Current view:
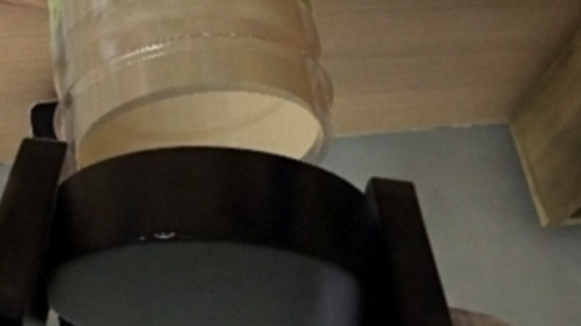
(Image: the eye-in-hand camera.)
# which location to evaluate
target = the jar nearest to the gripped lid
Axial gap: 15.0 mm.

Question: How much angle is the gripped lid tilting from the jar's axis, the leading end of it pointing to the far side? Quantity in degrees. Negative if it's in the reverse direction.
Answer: 3
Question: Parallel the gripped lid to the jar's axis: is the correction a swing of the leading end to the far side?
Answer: No
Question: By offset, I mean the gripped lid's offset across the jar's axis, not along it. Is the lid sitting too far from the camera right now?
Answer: No
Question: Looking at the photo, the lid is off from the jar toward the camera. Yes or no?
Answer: Yes
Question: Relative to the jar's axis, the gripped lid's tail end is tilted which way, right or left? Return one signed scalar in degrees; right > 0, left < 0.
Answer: -10
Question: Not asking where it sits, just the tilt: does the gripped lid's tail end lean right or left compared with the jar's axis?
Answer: Left
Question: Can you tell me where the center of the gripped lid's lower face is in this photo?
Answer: x=213, y=226
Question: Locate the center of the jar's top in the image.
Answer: x=201, y=156
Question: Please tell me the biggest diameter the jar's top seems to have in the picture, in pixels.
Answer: 273
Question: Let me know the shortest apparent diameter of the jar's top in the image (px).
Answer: 125
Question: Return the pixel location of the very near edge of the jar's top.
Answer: x=191, y=85
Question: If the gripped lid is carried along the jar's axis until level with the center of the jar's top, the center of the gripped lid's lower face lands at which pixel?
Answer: x=201, y=141
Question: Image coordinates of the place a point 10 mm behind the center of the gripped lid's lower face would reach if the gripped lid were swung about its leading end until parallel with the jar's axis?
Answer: x=222, y=287
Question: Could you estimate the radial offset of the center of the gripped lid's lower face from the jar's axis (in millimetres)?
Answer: 5.4
